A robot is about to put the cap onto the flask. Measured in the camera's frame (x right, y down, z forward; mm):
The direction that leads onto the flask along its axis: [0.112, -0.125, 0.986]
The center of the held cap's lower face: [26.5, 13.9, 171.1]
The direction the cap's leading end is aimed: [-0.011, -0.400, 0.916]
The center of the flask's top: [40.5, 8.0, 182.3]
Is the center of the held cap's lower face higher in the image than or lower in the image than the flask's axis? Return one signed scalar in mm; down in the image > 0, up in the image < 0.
4.4
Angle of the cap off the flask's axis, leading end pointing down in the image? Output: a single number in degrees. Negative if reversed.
-16
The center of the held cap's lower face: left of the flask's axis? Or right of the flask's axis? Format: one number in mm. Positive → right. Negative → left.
-12.5
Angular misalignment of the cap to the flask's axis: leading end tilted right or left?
left
